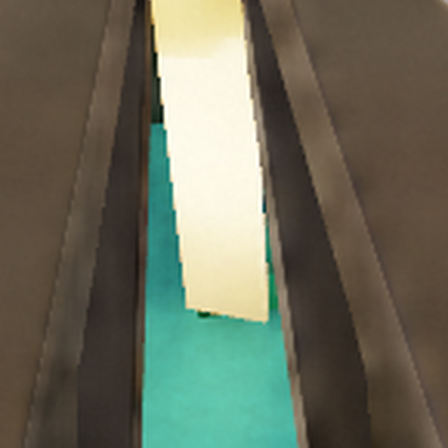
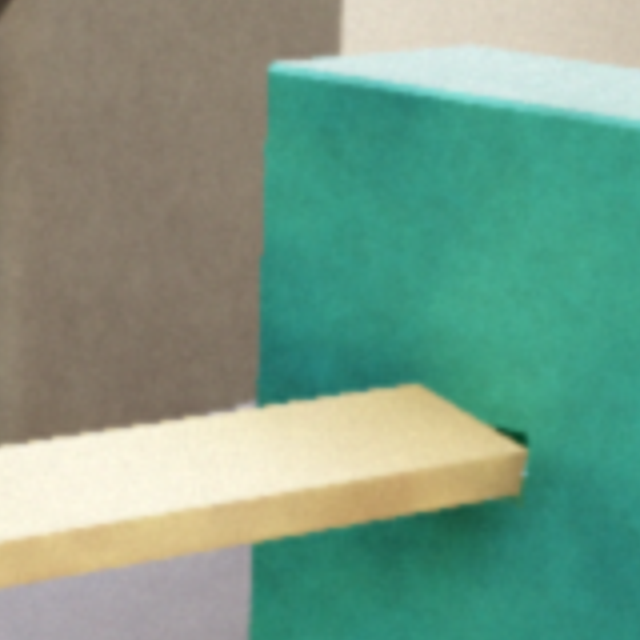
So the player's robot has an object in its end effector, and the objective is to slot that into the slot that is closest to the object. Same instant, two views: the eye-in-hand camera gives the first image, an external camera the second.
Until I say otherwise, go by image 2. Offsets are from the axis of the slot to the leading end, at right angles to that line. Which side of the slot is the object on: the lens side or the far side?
the lens side
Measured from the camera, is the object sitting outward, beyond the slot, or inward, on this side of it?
Inward
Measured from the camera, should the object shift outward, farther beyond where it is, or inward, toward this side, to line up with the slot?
Outward
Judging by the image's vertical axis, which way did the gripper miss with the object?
Up
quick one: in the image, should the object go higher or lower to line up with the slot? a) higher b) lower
b
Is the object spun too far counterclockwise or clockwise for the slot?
Clockwise
